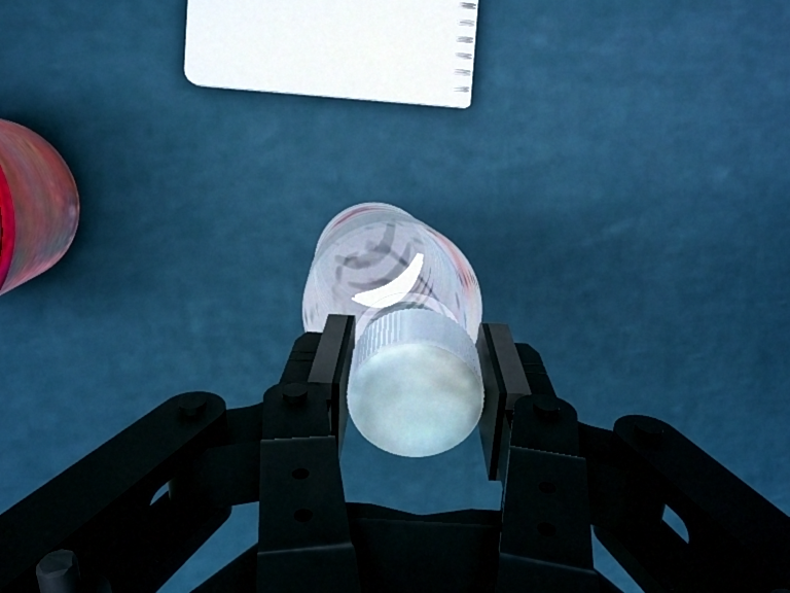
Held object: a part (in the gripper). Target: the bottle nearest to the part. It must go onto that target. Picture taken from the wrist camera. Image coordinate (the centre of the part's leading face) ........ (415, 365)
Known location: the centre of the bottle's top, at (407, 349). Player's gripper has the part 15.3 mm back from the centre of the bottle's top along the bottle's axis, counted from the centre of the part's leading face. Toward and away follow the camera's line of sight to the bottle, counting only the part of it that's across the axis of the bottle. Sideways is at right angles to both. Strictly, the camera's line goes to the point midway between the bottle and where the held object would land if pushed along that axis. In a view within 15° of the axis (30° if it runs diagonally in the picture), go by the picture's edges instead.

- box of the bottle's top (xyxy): [350, 293, 464, 403]
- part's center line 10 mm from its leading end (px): (415, 385)
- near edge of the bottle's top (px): (387, 296)
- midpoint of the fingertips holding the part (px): (415, 362)
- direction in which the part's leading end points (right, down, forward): [0.02, -0.40, 0.92]
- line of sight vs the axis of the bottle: 16 degrees
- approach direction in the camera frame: [-0.08, -0.19, 0.98]
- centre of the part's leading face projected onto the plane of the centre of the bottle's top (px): (408, 349)
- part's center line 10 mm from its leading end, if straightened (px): (419, 377)
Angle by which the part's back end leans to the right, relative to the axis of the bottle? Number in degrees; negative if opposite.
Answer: -10
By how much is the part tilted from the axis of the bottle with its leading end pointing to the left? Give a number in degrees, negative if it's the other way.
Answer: -10
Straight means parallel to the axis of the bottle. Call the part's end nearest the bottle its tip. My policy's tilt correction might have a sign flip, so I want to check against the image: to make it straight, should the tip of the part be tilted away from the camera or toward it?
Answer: The tip should be tilted away from the camera.
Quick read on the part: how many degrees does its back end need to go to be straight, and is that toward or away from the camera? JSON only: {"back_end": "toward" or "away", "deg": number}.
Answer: {"back_end": "toward", "deg": 10}
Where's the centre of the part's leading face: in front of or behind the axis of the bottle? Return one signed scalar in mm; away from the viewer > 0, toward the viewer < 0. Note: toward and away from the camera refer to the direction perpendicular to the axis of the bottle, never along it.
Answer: 0
